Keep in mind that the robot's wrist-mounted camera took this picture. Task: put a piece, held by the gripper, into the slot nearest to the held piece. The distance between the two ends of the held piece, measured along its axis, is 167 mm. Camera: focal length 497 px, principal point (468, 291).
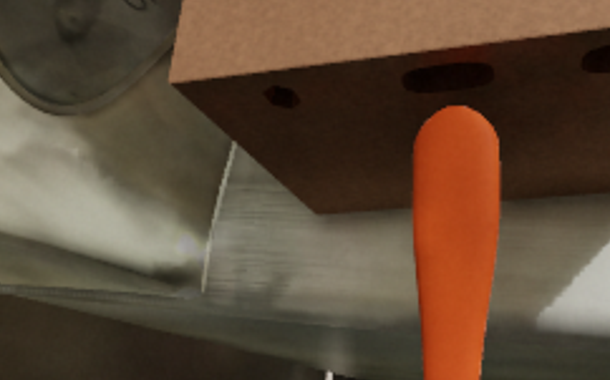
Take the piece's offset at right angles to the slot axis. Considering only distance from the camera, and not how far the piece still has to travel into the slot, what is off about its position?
It is too close to the camera

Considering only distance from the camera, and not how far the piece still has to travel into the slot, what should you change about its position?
Move it farther from the camera

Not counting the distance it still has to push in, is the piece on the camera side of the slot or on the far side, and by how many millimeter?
On the camera side, 4 mm.

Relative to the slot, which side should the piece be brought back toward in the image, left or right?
Left

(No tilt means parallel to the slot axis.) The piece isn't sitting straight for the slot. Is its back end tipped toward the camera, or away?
Away
